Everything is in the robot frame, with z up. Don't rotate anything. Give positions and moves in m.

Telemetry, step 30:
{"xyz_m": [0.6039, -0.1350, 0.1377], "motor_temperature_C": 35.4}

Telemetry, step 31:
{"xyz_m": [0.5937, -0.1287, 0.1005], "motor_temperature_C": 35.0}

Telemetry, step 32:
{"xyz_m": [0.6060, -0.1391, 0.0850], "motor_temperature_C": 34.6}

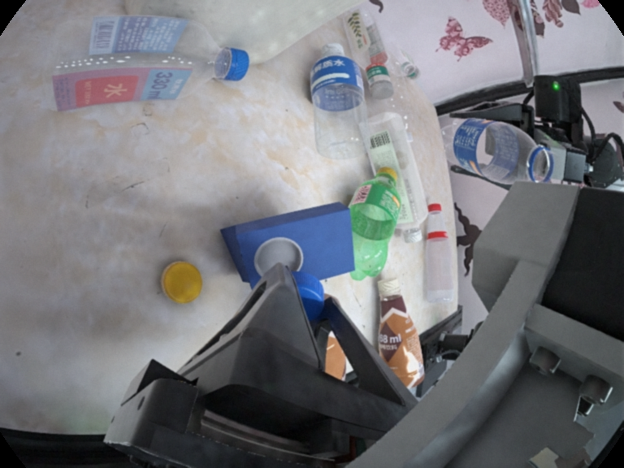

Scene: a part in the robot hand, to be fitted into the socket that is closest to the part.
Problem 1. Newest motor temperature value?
34.6 C
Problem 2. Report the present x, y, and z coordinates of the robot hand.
[0.6060, -0.1391, 0.0850]
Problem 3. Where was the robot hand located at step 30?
[0.6039, -0.1350, 0.1377]
